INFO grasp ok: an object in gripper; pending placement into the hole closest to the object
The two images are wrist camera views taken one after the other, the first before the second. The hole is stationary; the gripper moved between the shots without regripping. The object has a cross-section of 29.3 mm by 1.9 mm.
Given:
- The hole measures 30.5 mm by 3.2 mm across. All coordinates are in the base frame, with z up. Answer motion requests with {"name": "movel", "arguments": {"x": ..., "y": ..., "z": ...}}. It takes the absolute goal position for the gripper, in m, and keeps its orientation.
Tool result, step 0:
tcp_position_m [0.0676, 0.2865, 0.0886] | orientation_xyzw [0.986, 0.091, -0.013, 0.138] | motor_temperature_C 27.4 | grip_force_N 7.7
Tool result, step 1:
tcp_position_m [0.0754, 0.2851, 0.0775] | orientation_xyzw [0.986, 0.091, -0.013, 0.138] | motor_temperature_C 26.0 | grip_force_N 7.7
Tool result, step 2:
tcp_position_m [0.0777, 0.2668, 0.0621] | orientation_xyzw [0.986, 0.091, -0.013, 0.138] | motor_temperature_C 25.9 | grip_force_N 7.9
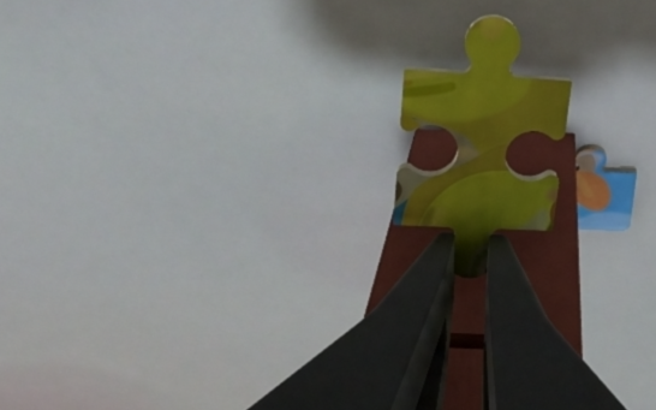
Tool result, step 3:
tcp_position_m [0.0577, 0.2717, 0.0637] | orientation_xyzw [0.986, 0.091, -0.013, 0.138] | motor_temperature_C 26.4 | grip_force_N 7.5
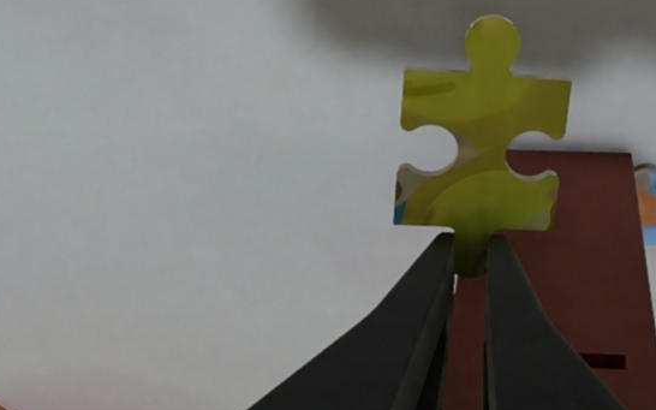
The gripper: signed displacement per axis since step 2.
[-0.0200, 0.0049, 0.0016]
